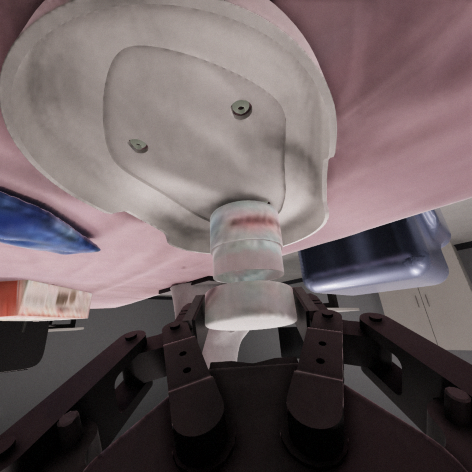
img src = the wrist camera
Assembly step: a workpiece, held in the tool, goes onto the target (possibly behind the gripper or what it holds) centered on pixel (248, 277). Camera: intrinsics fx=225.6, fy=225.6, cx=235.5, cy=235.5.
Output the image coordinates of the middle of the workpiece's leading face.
[248, 293]
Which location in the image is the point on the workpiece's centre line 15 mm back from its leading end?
[250, 318]
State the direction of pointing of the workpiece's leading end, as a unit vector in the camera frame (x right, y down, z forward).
[-0.05, -0.88, 0.48]
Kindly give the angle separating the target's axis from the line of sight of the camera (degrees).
79°
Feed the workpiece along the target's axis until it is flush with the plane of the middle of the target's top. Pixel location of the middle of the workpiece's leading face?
[247, 278]
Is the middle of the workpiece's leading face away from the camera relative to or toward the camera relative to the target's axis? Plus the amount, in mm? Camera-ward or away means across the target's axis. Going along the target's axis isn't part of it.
Can't tell exactly from this view: probably between 0.0 mm and 14.0 mm away. I'd look again from closer, or from another side.
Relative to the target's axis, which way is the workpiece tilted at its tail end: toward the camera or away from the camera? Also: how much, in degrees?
toward, 7°
